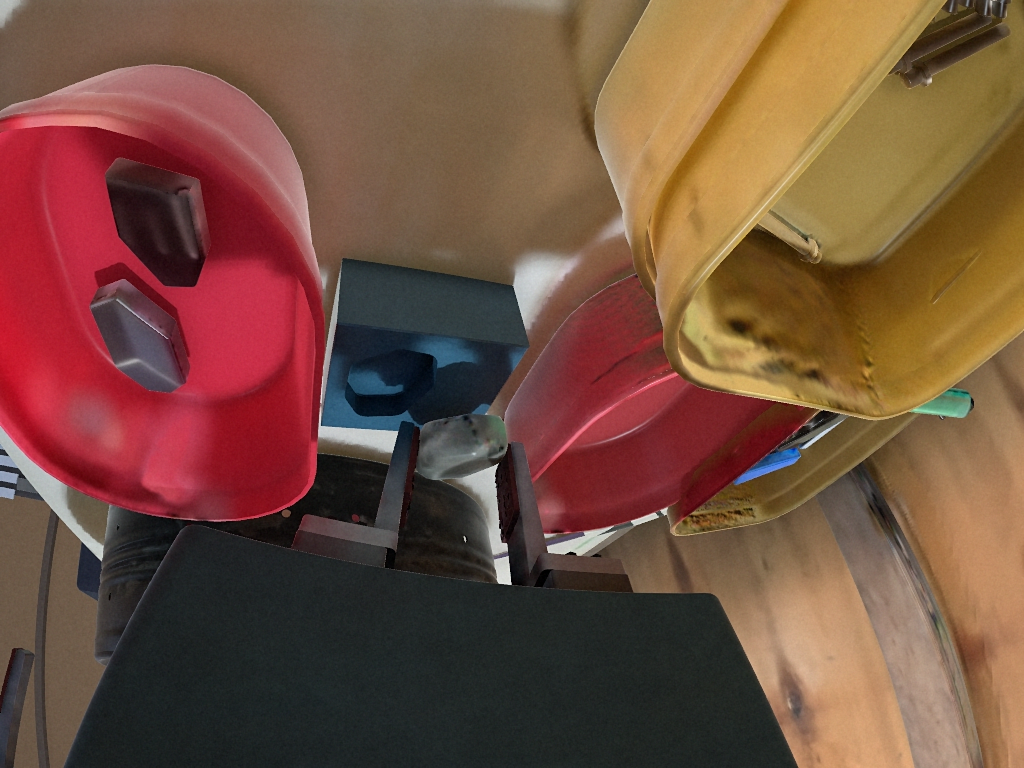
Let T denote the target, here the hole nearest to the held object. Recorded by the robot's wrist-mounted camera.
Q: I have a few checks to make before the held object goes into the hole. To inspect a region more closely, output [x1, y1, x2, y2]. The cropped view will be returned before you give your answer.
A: [250, 250, 570, 570]
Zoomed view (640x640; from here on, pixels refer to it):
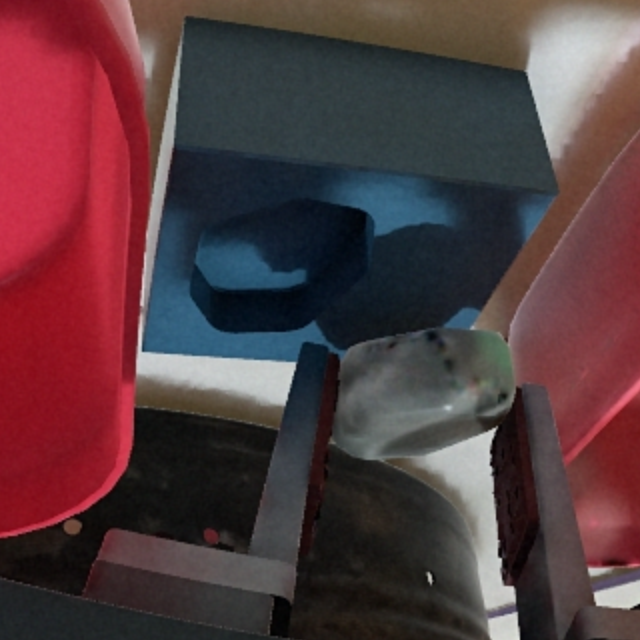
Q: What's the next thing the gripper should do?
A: Tilt the held object's rear end 12 degrees to the near side, pivoting on its leading end. Move the held object 24.8 mm left and 14.5 mm to the near side. Then push it straight in.
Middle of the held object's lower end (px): [412, 358]
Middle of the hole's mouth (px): [280, 273]
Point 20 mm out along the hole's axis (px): [285, 360]
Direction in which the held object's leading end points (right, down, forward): [-0.13, -0.91, 0.39]
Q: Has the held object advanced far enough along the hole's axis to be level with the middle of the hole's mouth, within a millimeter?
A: No
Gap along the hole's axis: 13.8 mm
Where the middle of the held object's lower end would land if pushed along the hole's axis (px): [404, 301]
